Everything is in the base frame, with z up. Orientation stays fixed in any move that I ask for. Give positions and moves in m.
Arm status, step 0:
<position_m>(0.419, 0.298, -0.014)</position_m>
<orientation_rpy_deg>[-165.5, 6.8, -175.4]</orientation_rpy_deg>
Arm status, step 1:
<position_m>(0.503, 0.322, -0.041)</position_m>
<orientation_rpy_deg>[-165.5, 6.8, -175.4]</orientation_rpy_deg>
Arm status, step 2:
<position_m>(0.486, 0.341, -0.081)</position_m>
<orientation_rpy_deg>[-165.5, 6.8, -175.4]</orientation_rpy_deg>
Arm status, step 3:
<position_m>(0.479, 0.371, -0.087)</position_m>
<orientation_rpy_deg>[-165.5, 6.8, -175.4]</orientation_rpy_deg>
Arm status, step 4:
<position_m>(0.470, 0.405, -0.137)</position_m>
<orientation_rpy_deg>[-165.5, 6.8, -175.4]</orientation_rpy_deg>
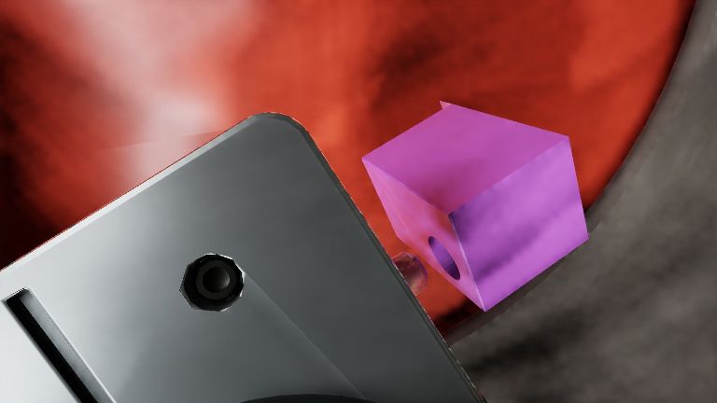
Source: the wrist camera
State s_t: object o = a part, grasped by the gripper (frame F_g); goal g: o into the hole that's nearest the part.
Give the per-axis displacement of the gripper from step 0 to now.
(0.051, 0.107, -0.123)
